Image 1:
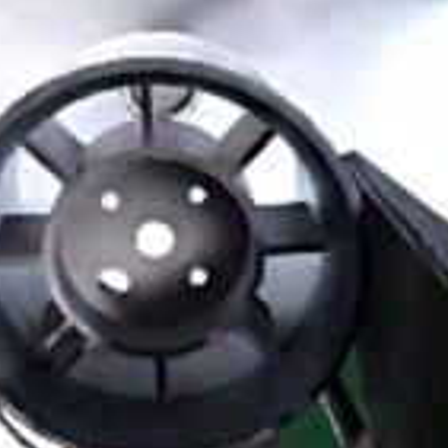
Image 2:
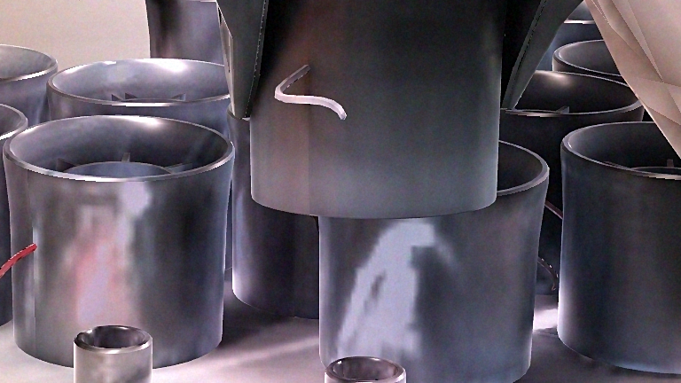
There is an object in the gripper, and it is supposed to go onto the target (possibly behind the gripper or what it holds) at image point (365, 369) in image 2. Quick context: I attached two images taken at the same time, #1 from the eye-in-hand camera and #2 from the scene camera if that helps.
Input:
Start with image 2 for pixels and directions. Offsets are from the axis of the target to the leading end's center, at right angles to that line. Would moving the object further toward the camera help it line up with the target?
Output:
No
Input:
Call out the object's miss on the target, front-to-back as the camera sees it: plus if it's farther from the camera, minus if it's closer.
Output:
-5.7 mm
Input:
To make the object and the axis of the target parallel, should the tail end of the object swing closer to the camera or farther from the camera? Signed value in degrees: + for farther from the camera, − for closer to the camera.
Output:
-6
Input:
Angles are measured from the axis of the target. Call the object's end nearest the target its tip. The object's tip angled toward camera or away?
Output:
toward
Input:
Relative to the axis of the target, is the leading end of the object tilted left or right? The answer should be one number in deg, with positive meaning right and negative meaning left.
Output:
1
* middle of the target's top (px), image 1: (161, 86)
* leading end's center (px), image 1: (156, 179)
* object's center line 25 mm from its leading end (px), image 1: (155, 221)
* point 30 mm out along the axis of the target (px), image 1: (160, 128)
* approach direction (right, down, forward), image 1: [-0.01, -0.20, 0.98]
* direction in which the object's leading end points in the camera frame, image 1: [-0.01, -0.09, 1.00]
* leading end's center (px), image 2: (373, 196)
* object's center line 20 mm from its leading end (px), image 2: (374, 103)
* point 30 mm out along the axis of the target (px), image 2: (369, 239)
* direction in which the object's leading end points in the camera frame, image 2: [-0.01, 0.98, 0.18]
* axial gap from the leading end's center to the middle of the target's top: 4.13 cm
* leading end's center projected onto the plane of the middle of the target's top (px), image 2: (367, 378)
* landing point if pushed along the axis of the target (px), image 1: (158, 111)
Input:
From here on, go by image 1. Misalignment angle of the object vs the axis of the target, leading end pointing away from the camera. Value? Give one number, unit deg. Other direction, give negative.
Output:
6
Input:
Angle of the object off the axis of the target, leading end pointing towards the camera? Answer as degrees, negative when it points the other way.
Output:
-6
